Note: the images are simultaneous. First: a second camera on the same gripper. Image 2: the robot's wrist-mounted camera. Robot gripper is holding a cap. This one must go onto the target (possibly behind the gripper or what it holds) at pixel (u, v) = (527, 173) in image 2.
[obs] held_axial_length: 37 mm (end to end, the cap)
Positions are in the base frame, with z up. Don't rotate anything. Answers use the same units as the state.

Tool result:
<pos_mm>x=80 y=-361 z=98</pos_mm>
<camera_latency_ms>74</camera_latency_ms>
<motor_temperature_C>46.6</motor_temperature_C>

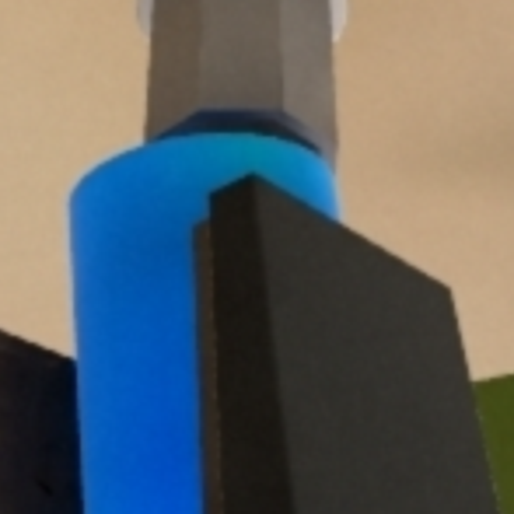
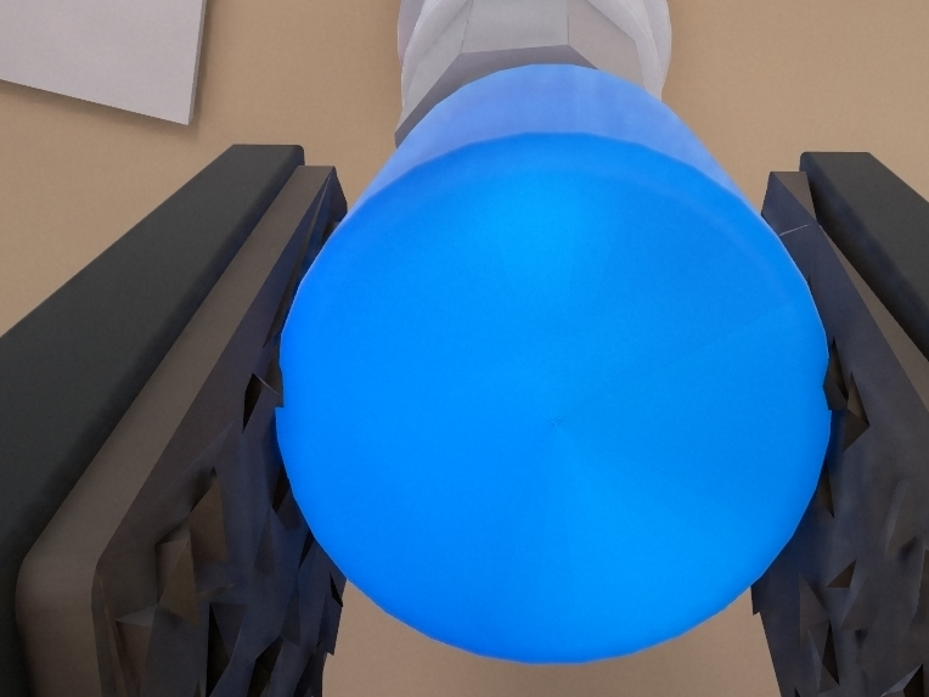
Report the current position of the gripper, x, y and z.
x=80 y=-361 z=98
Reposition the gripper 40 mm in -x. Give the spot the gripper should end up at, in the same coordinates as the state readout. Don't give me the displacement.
x=40 y=-361 z=98
